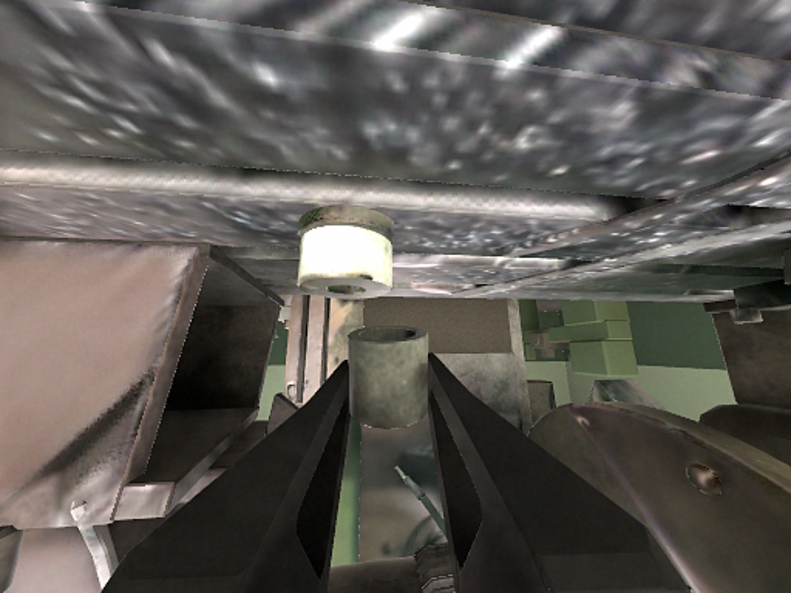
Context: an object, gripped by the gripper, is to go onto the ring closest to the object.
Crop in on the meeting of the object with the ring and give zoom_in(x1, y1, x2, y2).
zoom_in(250, 220, 520, 490)
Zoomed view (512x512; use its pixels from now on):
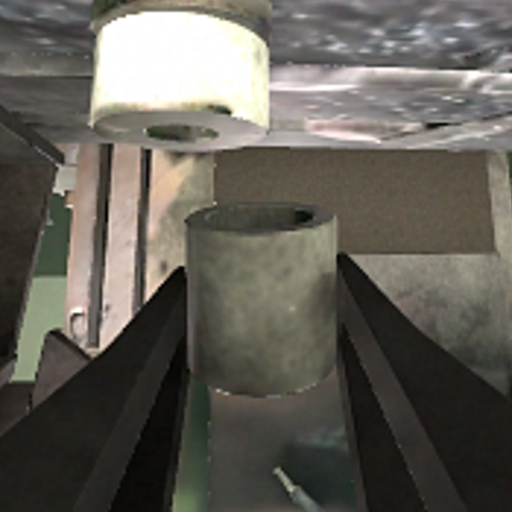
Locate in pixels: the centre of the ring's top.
(181, 133)
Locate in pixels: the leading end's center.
(261, 214)
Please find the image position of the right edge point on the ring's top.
(268, 135)
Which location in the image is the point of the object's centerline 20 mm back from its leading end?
(262, 301)
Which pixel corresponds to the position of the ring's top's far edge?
(187, 151)
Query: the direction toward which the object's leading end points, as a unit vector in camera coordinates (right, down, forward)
[-0.01, -1.00, -0.07]
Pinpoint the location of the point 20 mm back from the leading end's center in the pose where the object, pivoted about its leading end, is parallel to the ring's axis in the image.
(261, 307)
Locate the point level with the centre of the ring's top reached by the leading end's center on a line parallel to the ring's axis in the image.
(261, 134)
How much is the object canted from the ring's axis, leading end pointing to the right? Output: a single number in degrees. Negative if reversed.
-2
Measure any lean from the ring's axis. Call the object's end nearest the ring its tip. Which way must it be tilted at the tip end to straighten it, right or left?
right
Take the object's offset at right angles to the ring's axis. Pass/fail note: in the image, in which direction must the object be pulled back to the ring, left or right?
Left
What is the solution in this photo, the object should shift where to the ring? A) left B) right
A
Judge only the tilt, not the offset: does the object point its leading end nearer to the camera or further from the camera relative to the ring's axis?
nearer
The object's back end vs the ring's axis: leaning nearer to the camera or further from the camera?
further
